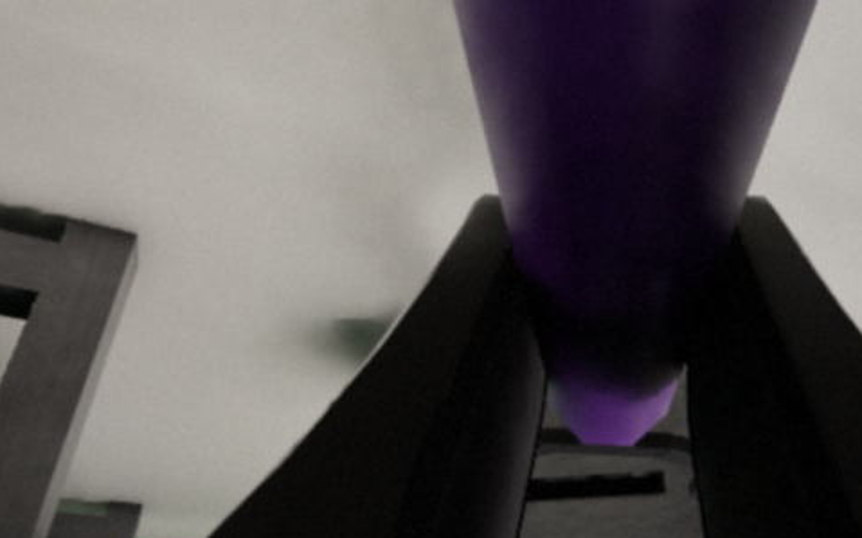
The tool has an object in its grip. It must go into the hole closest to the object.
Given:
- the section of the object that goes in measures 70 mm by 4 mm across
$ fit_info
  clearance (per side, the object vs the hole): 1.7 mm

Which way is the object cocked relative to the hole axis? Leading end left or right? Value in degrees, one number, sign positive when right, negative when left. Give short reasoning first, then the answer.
Leading end at (603, 491)
50 mm back along its center line: (604, 460)
If it were straight, that would be at (607, 473)
The difference has a component of 1.7 px left
At about 3.93 px/mm, that's 1.7 / 3.93 = 0.4 mm
Its rear end leans asin(0.4 / 50) = 0° that way
So: 0
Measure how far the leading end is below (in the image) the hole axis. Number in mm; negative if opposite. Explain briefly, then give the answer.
Leading end at (603, 491), hole at (553, 488)
Gap along the axis ≈ 3.0 mm
Pushed straight in, it lands at (603, 492)
Its miss has a component of 4.0 px down in the image
Scale that way ≈ 3.05 px/mm
Offset = 4.0 / 3.05 = 1.3 mm
So: 1.3
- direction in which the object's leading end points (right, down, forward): [0.08, 0.34, 0.94]
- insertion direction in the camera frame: [0.07, 0.28, 0.96]
